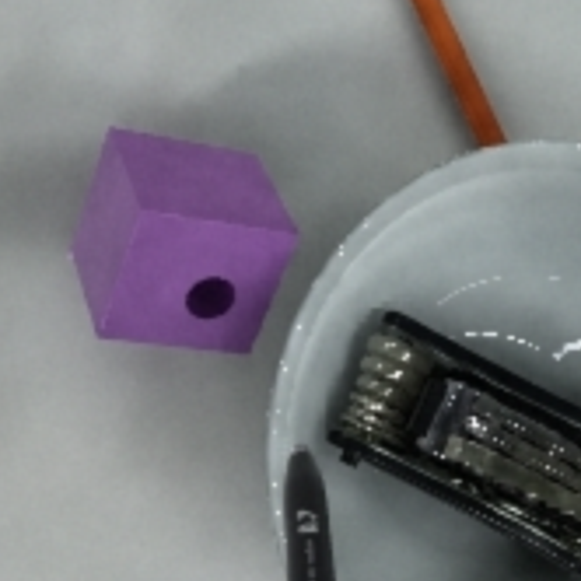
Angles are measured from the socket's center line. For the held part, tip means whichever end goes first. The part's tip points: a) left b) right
b
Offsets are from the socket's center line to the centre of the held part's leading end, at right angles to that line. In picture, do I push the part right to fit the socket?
No
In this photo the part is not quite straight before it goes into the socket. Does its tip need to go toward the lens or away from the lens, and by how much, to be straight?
Toward the lens, 22°
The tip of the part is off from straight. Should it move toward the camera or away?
toward
